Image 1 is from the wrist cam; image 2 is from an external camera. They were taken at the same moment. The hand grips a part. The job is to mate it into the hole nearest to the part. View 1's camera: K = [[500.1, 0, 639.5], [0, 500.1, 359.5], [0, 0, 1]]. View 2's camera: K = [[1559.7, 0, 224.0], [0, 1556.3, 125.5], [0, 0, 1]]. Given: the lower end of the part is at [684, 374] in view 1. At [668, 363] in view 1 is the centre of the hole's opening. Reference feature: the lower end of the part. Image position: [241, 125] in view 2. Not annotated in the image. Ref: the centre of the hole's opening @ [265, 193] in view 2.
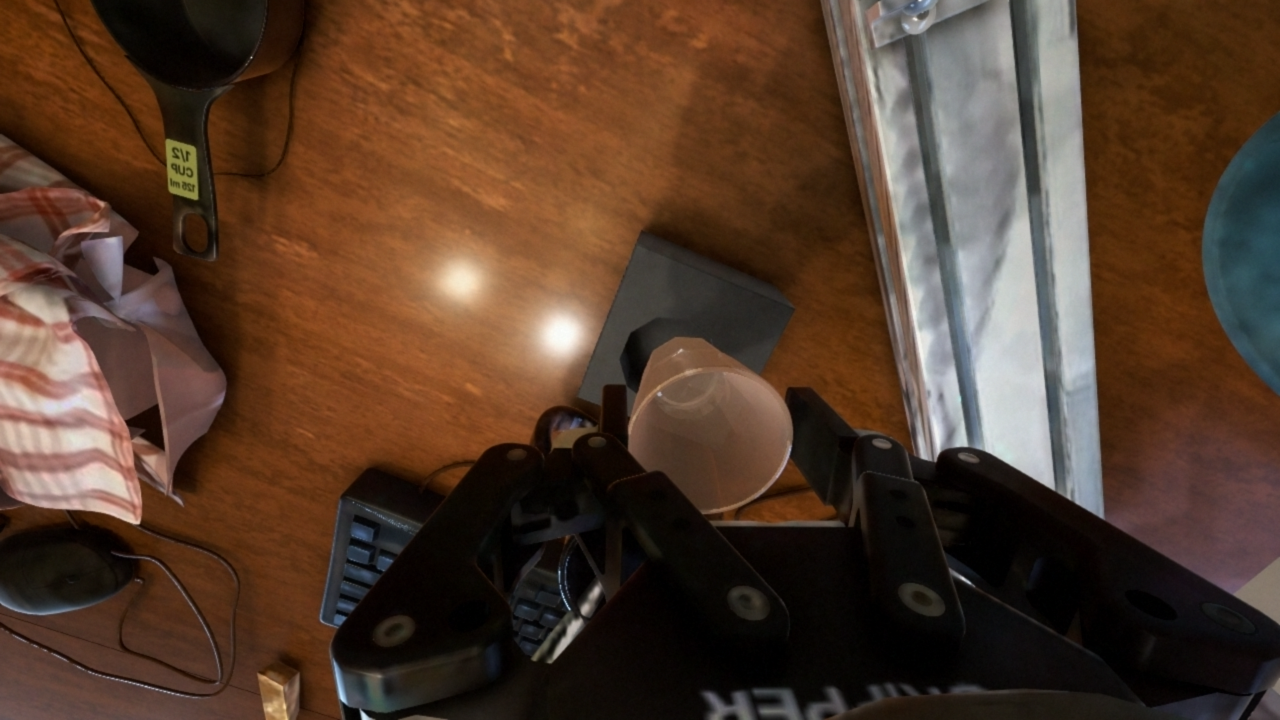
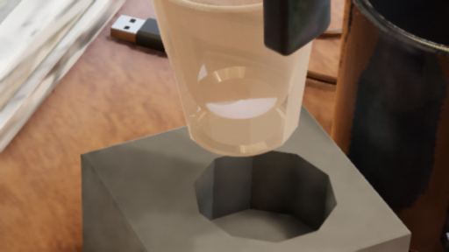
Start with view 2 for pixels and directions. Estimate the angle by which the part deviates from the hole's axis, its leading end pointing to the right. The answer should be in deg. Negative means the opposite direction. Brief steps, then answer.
Leading end at [241, 125]
30 mm back along its center line: [238, 46]
If it were straight, that would be at [246, 49]
The difference has a component of 8.4 px to the left
At about 3.25 px/mm, that's 8.4 / 3.25 = 2.6 mm
Its back end leans asin(2.6 / 30) = 5° that way, so its leading end points to the right
Answer: 5
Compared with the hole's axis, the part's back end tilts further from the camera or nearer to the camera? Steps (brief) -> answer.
If it were straight, the part would be seen about 52° from end-on
It's seen about 55° from end-on
Its back end leans 55 - 52 = 3° further from the camera, so its leading end points nearer to the camera
Answer: Further
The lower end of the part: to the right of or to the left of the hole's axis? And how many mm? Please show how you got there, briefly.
Leading end at [241, 125], hole at [265, 193]
Gap along the axis ≈ 28.7 mm
Pushed straight in, it lands at [237, 193]
Its miss has a component of 27.2 px to the left
Scale that way ≈ 3.03 px/mm
Offset = 27.2 / 3.03 = 9.0 mm
Answer: Left, 9.0 mm
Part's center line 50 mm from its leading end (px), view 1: [704, 430]
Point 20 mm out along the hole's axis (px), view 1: [668, 379]
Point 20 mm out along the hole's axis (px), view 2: [268, 146]
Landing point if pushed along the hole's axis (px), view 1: [682, 351]
